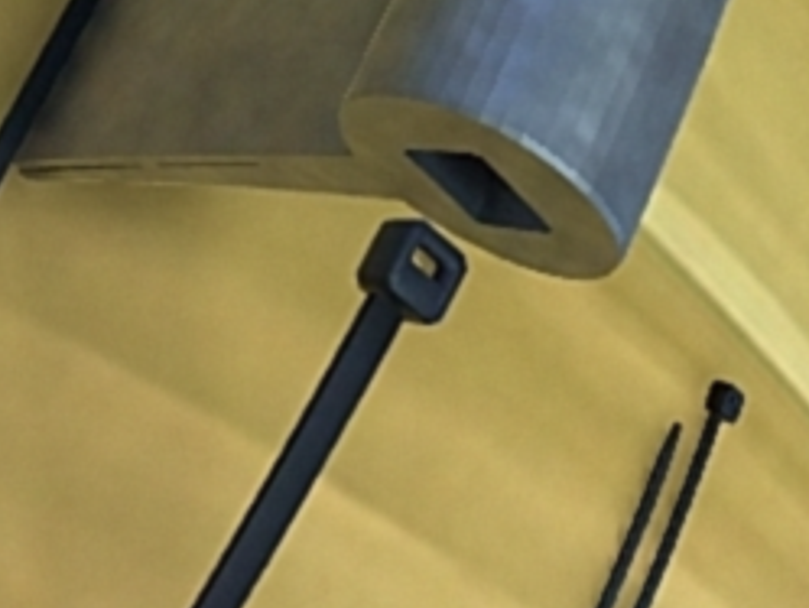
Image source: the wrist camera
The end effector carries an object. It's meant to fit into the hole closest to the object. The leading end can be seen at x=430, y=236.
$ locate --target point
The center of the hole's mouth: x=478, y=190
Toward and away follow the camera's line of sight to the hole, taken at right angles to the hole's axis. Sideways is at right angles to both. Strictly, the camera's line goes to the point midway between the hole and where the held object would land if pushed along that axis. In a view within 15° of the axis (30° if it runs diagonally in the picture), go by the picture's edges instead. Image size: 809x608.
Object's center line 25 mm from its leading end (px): x=244, y=574
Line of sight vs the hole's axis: 68°
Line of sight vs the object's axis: 70°
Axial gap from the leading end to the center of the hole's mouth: 6.1 mm
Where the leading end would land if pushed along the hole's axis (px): x=466, y=159
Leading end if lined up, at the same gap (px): x=443, y=265
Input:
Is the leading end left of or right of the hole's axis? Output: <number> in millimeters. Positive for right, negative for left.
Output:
-1.5
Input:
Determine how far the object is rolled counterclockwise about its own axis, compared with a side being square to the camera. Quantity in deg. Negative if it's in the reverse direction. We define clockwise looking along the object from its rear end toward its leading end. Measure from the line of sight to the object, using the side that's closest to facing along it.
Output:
-31
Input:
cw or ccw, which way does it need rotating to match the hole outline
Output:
cw
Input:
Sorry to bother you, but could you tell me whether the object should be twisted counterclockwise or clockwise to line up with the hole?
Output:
Clockwise
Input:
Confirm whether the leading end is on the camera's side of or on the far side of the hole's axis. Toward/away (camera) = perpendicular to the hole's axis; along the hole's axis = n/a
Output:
Camera's side
